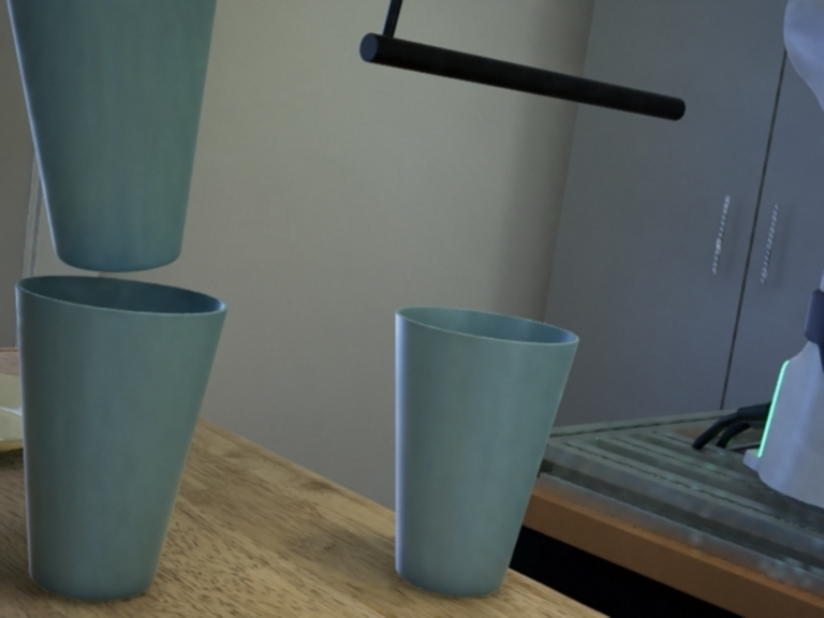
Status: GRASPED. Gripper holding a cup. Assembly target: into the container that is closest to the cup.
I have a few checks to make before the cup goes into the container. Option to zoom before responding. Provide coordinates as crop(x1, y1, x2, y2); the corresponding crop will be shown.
crop(0, 0, 480, 480)
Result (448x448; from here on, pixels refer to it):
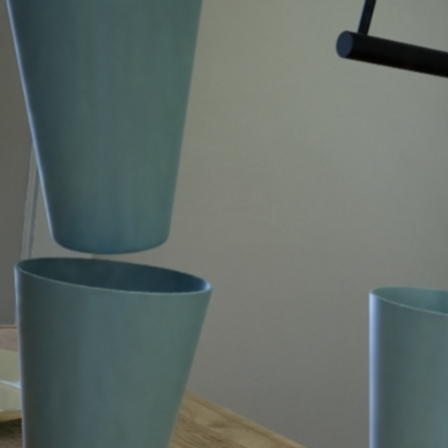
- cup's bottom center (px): (111, 239)
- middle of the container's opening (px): (115, 274)
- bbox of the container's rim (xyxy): [18, 257, 209, 292]
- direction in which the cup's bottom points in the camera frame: [-0.05, 0.95, 0.31]
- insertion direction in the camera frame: [-0.14, 0.98, 0.14]
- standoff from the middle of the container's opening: 13 mm
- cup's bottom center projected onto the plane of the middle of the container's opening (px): (107, 268)
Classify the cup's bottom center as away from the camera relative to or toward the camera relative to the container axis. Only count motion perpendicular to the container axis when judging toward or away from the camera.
away
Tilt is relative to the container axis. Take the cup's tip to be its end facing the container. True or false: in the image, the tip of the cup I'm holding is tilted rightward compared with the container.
True
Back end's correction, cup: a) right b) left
a
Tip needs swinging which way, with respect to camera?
Toward the camera.
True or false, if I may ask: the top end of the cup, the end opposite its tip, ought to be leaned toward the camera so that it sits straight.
False
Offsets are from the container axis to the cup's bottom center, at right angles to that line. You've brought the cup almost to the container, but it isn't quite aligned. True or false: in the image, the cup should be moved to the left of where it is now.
False
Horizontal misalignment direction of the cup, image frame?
left
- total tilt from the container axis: 11°
